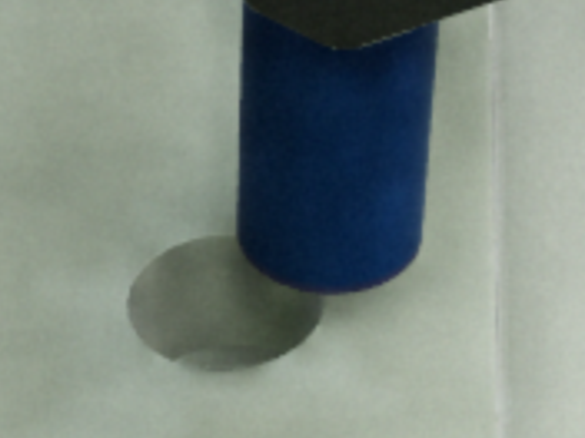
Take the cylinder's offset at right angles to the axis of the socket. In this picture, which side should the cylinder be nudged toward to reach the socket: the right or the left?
It should be nudged toward the left.

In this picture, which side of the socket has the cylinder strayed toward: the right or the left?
It has strayed toward the right.

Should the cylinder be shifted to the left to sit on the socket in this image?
Yes

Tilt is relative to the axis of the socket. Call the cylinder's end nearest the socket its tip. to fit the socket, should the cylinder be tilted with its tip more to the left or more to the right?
right

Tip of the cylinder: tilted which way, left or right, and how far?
3° to the left

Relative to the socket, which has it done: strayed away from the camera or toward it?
away

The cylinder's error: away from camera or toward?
Away from the camera.
